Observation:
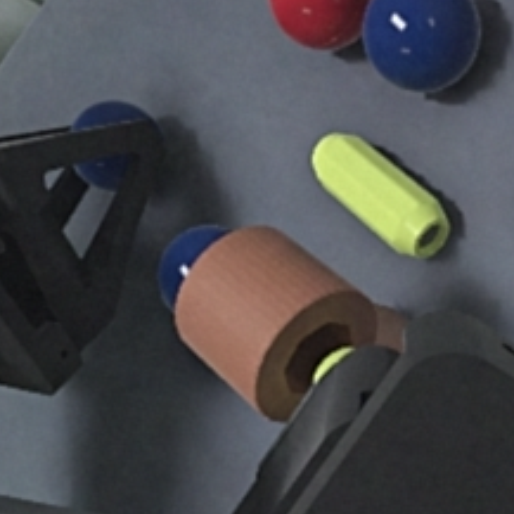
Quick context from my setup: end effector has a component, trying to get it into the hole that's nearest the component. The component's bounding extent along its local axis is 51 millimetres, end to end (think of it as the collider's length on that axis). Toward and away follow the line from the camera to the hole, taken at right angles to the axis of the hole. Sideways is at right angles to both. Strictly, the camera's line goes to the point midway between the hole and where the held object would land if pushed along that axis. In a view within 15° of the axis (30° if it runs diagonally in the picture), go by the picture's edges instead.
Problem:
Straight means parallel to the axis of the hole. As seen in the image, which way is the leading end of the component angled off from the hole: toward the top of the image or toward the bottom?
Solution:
top
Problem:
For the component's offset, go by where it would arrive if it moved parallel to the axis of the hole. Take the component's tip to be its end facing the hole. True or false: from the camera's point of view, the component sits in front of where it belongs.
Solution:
False
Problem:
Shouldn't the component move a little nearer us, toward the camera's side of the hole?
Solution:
Yes
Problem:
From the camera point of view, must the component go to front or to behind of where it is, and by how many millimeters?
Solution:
To front, 1.5 mm
